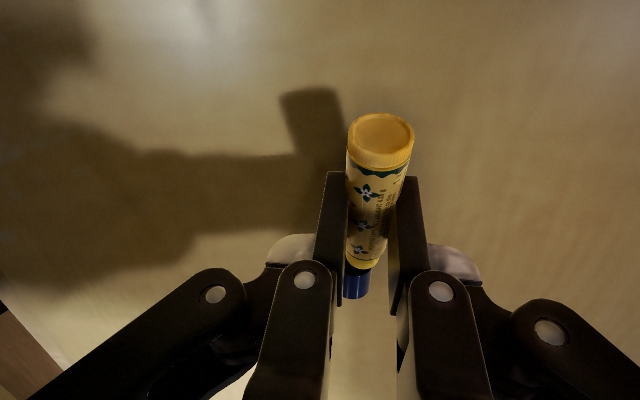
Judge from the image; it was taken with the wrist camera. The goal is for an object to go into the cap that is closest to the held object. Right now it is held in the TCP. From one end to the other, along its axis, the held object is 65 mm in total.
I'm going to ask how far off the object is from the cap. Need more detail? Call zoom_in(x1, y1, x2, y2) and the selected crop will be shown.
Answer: zoom_in(250, 110, 450, 310)
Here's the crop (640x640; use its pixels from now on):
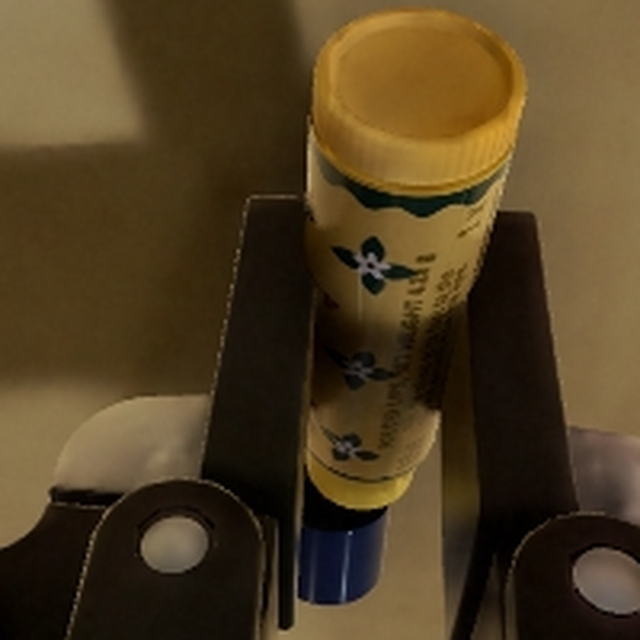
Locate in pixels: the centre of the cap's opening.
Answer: (330, 486)
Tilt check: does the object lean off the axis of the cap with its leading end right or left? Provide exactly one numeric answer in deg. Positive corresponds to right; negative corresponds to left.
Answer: -1
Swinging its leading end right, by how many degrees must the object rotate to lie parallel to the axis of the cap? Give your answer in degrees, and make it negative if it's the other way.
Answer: 1
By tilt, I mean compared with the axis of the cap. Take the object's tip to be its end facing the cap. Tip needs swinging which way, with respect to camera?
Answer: Toward the camera.
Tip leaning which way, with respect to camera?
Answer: Away from the camera.
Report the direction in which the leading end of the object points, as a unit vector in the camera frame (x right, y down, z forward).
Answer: [0.04, 0.59, 0.80]
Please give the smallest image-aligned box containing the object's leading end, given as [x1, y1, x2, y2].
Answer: [306, 418, 411, 514]
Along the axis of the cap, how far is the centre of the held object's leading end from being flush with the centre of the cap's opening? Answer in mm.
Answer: 4.3 mm
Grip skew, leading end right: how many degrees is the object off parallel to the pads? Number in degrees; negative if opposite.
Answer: -1
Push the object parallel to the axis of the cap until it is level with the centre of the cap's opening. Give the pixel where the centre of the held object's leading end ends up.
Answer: (357, 489)
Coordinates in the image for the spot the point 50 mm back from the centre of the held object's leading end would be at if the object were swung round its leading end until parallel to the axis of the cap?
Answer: (389, 93)
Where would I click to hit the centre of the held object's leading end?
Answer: (359, 465)
